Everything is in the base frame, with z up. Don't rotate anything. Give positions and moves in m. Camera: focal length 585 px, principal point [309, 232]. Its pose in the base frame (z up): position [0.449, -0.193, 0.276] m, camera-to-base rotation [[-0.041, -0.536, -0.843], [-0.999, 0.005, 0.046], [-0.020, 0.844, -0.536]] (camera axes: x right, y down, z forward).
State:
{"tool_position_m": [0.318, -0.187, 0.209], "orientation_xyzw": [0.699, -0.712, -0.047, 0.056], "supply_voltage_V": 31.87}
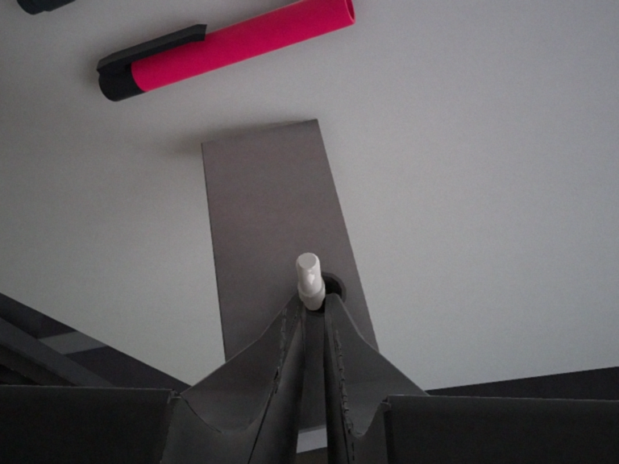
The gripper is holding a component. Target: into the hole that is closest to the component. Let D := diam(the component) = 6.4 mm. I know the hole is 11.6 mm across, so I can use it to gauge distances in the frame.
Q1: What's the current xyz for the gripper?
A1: [0.318, -0.187, 0.209]

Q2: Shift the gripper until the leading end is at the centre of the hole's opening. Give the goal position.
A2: [0.305, -0.189, 0.200]
